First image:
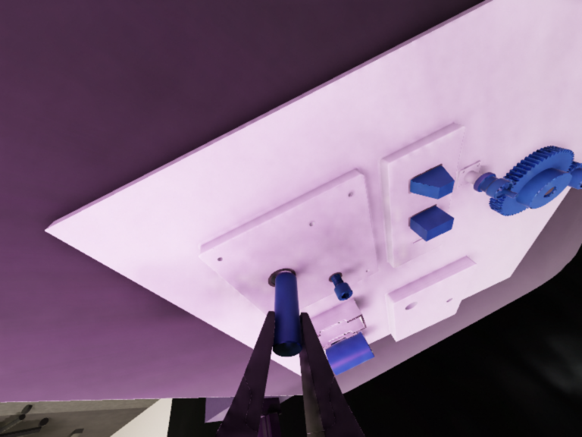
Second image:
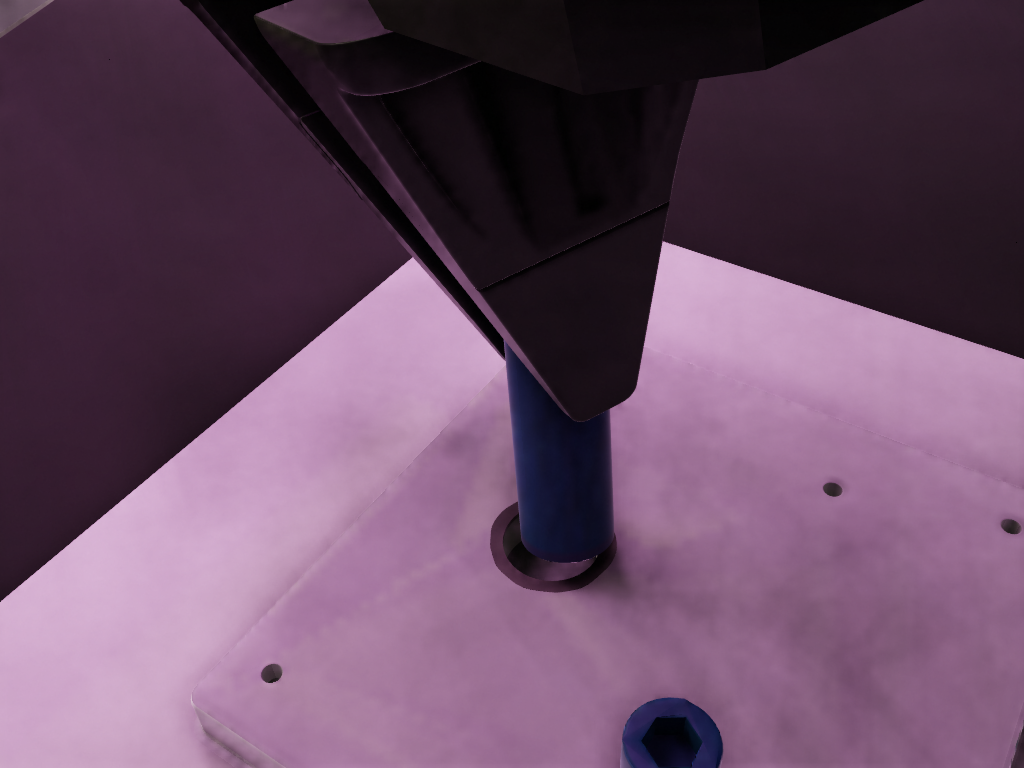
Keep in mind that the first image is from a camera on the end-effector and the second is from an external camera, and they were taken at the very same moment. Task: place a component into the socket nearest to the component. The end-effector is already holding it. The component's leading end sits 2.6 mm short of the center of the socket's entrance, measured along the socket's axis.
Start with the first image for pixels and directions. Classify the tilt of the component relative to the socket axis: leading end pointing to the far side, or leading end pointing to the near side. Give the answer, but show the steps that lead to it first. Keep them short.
If it were straight, the component would be seen about 55° from end-on
It's seen about 48° from end-on
Its rear end leans 55 - 48 = 7° to the near side, so its leading end points to the far side
Final answer: Far side
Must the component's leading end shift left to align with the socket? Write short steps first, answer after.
Leading end at (286, 279), socket at (282, 278)
Gap along the axis ≈ 2.6 mm
Pushed straight in, it lands at (285, 276)
Its miss has a component of 3.5 px right
Scale that way ≈ 1.32 px/mm
Offset = 3.5 / 1.32 = 2.7 mm
Final answer: Yes
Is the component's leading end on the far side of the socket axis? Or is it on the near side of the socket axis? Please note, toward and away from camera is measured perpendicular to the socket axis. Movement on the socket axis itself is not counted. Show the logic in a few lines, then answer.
The first image: leading end at (286, 279), socket at (282, 278)
The second image: leading end at (567, 535), socket at (551, 540)
Let g be the gap along the axis, d the offset away from the first image's camera, and s the offset to the right in the first image
s ≈ 2.6 mm
In the first image it looks 1.4 mm out along the axis: 0.81 g + 0.58 d - 0.01 s = 1.4
In the second image it looks 0.9 mm out along the axis: 0.62 g - 0.56 d - 0.55 s = 0.9
Solving: g = 2.6 mm, d = -1.2 mm
Final answer: Near side
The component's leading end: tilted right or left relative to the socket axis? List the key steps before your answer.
Leading end at (286, 279)
30 mm back along its center line: (286, 316)
If it were straight, that would be at (297, 317)
The difference has a component of 10.1 px left
At about 1.61 px/mm, that's 10.1 / 1.61 = 6.3 mm
Its rear end leans asin(6.3 / 30) = 12° that way, so its leading end points right
Final answer: Right
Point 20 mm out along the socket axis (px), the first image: (288, 301)
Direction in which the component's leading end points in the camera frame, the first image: [-0.04, -0.52, 0.86]
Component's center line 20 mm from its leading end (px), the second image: (561, 436)
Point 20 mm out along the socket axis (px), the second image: (551, 462)
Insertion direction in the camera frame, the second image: [0.03, 0.73, 0.68]
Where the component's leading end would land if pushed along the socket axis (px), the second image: (567, 545)
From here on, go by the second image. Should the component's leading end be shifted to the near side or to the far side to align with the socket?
Far side
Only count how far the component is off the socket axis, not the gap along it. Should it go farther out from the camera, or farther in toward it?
Farther out from the camera, 0.9 mm.
